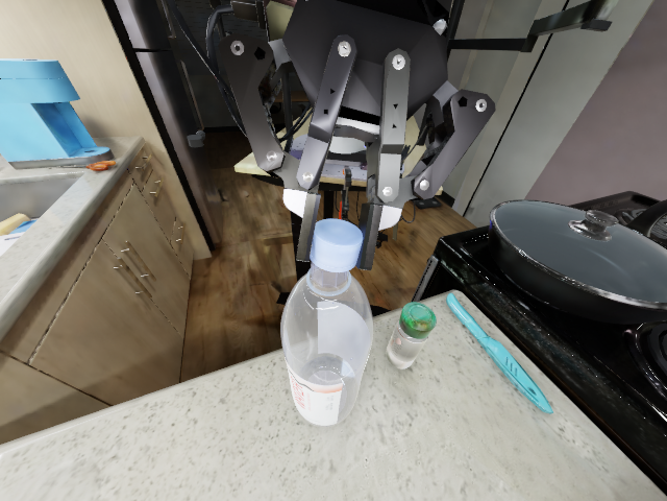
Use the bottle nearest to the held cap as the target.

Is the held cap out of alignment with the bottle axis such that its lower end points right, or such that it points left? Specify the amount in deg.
left, 8°
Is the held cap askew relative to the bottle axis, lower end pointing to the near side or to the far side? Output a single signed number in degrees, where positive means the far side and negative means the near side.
-5
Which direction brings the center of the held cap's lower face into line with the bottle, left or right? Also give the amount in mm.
left, 2.1 mm
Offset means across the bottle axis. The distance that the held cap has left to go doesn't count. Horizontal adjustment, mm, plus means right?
-2.1 mm
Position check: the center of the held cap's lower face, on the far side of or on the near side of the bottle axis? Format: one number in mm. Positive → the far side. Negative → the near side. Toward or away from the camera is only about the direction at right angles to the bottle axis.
-1.1
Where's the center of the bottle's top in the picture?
(329, 258)
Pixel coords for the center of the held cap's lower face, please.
(333, 256)
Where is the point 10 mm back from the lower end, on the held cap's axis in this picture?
(335, 242)
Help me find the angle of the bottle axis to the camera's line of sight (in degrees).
47°
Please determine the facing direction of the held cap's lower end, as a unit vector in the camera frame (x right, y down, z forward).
[-0.17, 0.79, 0.58]
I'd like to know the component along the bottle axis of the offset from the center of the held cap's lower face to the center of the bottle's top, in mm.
3.6 mm
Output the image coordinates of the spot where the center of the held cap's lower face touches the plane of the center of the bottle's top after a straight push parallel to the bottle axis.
(332, 260)
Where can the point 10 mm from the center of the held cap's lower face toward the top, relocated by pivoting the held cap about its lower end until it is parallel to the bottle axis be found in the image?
(333, 243)
